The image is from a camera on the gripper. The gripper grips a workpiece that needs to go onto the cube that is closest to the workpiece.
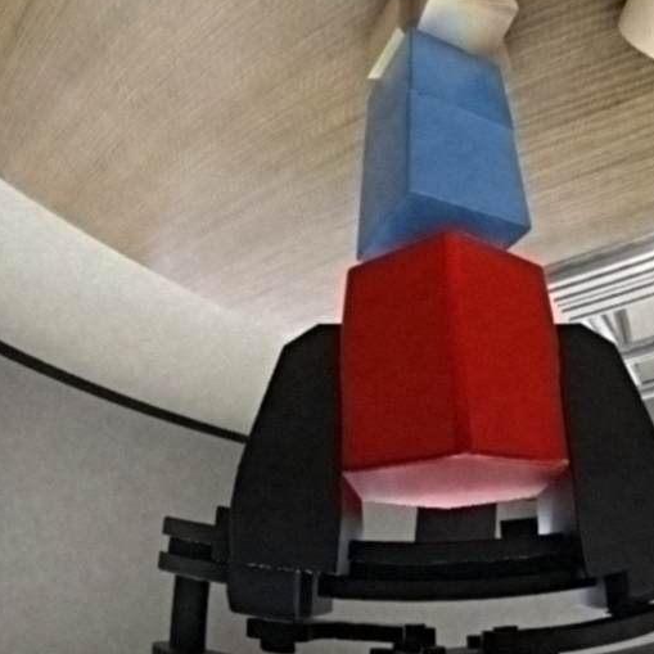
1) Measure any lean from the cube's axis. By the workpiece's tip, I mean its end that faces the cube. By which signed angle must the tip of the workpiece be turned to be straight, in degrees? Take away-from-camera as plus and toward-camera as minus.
-7°
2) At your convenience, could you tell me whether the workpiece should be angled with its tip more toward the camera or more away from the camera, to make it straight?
Toward
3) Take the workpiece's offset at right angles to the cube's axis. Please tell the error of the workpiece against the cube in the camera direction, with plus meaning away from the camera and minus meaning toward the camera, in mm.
+1.9 mm
